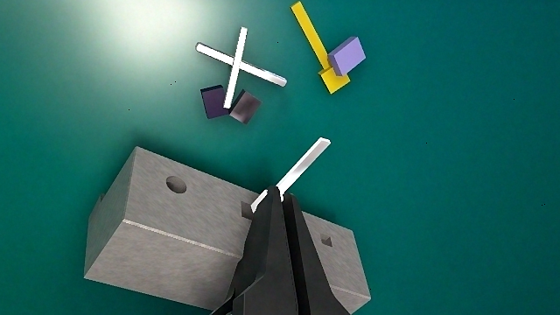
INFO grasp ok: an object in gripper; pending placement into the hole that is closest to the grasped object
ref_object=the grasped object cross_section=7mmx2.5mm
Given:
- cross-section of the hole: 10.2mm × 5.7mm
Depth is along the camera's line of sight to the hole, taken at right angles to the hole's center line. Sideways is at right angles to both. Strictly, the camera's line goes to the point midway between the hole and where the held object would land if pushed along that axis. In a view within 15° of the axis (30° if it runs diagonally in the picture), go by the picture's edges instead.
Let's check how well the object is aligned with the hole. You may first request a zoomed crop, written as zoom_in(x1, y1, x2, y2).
zoom_in(210, 130, 340, 260)
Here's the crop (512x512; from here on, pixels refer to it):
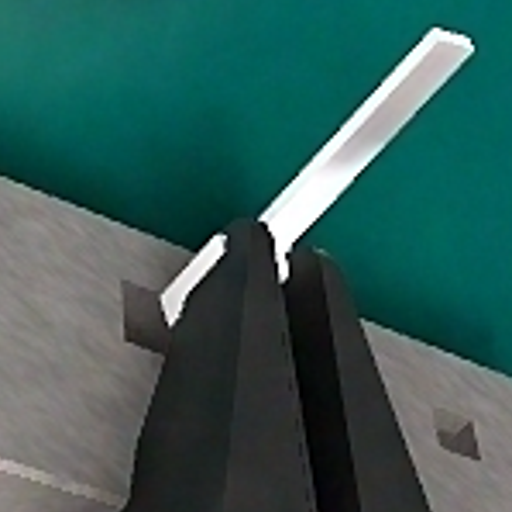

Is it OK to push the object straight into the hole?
No. Turn the object 14° clockwise, as seen from its tail end. Then push it straight in.

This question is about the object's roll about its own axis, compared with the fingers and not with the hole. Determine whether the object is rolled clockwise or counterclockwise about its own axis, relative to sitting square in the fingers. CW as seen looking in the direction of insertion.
Counterclockwise

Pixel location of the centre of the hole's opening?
(185, 332)

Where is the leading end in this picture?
(205, 318)

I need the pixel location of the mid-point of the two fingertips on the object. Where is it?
(264, 216)

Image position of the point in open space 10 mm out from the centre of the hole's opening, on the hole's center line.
(267, 243)

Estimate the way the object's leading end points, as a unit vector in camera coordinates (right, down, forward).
[-0.57, 0.64, 0.51]

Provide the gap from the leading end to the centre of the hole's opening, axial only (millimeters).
1.8

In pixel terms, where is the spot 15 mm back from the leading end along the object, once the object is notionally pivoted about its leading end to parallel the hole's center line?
(332, 179)

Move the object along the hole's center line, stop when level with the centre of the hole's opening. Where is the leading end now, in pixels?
(191, 334)
